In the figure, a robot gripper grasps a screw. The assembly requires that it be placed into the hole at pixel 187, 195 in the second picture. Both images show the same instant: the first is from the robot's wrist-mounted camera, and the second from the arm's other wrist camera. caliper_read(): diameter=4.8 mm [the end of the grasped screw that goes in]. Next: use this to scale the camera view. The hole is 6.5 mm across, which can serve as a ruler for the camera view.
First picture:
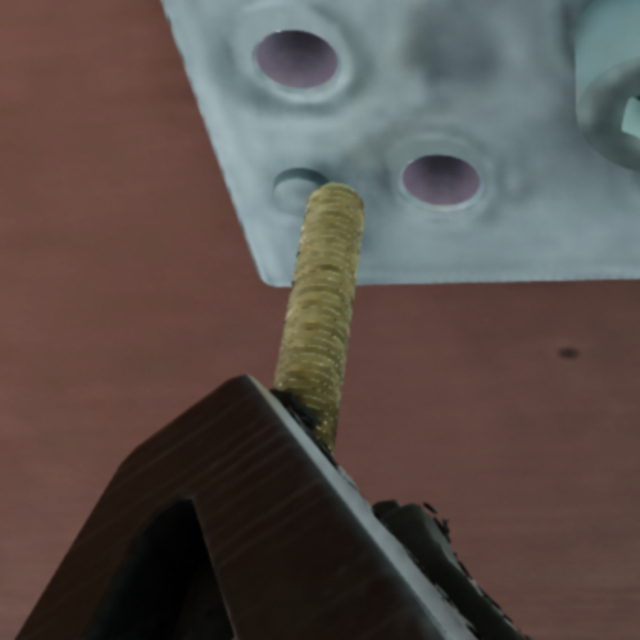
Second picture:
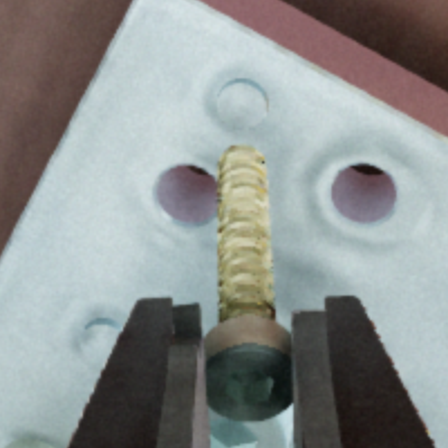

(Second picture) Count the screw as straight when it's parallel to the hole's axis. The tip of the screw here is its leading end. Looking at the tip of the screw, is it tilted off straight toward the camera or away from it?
Toward

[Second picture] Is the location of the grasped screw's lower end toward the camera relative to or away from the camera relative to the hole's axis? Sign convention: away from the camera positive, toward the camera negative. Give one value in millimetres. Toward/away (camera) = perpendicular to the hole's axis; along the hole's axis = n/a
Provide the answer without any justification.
-8

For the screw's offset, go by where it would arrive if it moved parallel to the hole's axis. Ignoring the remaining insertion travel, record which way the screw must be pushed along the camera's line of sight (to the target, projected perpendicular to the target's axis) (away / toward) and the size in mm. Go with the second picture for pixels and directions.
Away, 8 mm

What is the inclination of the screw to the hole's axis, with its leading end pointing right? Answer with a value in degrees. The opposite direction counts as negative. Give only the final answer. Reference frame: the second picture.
-11

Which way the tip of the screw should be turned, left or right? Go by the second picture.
It should be turned to the right.
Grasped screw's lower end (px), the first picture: (336, 199)
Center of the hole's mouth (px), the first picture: (441, 183)
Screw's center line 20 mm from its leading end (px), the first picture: (308, 374)
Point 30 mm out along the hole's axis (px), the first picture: (418, 516)
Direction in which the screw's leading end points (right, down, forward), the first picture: [0.13, -0.48, 0.87]
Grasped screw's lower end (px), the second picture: (241, 159)
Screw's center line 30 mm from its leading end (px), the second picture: (249, 352)
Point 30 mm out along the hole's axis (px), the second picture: (126, 346)
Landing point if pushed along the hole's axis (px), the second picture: (246, 144)
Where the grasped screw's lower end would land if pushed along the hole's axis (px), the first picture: (340, 167)
